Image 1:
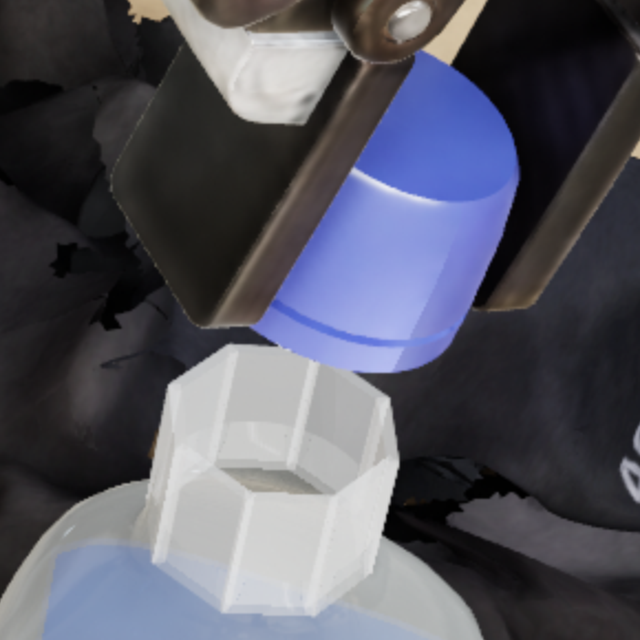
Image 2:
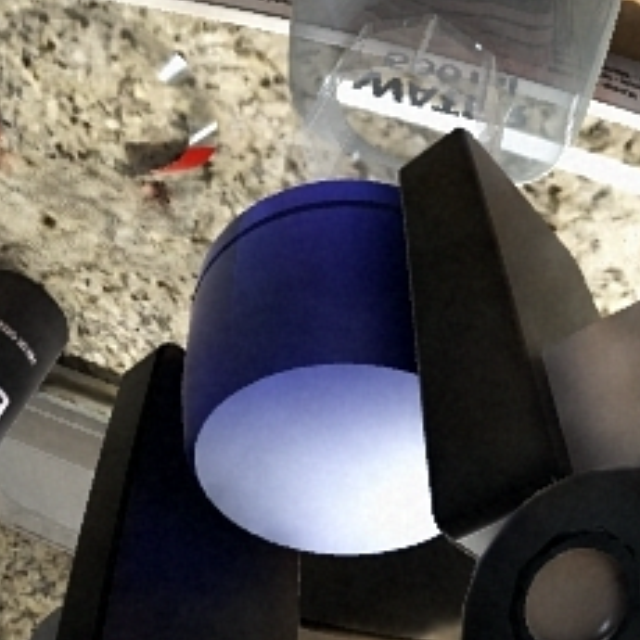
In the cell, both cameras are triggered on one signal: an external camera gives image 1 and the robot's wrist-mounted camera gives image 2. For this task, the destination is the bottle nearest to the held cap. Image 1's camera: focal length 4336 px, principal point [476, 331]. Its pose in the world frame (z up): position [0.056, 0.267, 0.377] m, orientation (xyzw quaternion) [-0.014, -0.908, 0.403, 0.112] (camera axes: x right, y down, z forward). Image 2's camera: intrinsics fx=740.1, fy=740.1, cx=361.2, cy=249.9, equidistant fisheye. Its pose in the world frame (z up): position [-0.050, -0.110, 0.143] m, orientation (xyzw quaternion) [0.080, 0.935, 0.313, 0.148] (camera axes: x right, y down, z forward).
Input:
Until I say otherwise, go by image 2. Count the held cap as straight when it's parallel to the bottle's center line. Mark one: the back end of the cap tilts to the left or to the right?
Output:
right
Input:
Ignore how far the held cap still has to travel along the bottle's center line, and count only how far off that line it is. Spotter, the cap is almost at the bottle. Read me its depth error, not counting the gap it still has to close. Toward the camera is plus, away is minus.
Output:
-3.6 mm
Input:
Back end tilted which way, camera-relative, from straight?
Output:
Toward the camera.
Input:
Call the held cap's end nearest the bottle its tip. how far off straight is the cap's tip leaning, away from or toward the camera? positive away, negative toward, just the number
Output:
+8°
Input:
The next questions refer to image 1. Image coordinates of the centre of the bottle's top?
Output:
[284, 423]
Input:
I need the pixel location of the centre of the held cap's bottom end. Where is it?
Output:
[316, 270]
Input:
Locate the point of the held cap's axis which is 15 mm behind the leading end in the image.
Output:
[376, 163]
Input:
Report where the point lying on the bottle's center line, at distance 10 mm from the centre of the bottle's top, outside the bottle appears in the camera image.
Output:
[299, 355]
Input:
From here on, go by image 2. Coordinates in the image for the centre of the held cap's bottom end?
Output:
[347, 309]
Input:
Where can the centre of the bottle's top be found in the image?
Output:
[396, 155]
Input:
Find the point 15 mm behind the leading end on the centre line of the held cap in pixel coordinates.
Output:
[345, 416]
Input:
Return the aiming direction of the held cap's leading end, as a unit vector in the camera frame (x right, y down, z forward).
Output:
[-0.01, -0.57, 0.82]
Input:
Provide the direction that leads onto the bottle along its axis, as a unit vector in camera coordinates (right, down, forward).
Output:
[0.23, -0.61, 0.76]
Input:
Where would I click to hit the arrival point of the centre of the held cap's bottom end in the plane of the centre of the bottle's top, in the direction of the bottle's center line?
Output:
[394, 179]
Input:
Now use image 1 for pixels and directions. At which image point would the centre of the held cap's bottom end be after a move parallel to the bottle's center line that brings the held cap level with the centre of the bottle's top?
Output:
[277, 445]
